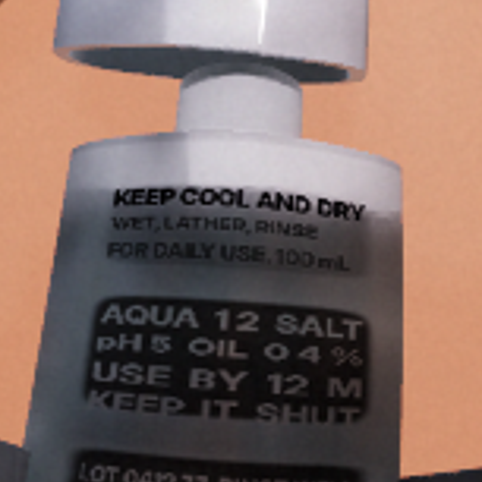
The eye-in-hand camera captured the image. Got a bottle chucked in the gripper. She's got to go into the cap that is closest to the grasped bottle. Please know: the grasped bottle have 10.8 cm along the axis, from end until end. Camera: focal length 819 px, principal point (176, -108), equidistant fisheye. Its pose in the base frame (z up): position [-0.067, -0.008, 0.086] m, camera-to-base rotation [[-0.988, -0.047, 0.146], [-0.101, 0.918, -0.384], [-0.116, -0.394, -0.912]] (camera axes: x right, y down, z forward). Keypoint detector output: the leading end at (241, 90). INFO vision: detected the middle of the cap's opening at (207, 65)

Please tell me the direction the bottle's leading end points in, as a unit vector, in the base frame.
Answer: [0.03, -0.96, -0.28]
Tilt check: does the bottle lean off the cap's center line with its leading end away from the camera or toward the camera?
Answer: Away
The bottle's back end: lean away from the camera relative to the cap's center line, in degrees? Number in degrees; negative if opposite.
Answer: -17
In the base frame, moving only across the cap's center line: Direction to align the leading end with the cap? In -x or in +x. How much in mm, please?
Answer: +x, 5.1 mm
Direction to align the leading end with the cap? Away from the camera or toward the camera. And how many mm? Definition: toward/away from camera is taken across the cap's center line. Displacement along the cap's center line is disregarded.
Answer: Can't tell exactly from this view: somewhere between 6.0 mm toward and 5.0 mm away. A closer look or another angle would help.
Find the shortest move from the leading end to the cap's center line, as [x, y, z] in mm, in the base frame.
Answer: [5.1, 0.0, 1.9]
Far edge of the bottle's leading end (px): (238, 115)
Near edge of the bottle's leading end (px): (245, 61)
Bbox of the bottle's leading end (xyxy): [179, 61, 303, 115]
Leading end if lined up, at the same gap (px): (205, 85)
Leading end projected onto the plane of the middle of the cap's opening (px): (243, 70)
